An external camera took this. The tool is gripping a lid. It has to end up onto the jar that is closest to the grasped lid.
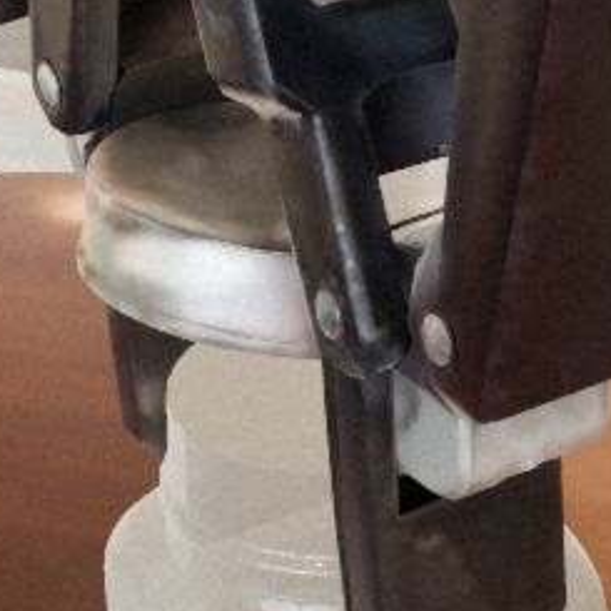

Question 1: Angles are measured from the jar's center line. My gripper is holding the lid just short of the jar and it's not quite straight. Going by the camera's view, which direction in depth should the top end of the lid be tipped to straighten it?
Toward the camera
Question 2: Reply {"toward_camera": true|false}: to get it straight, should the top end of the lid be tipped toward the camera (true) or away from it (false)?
{"toward_camera": true}
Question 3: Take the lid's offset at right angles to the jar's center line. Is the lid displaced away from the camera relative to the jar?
No
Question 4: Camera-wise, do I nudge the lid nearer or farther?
farther
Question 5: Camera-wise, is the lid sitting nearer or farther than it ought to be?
nearer
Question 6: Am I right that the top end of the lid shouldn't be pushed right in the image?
Yes
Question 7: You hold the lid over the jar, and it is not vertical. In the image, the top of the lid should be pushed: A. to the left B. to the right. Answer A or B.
A
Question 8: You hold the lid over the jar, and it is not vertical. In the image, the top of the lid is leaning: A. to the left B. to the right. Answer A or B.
B
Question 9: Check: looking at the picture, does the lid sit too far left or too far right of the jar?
Too far left
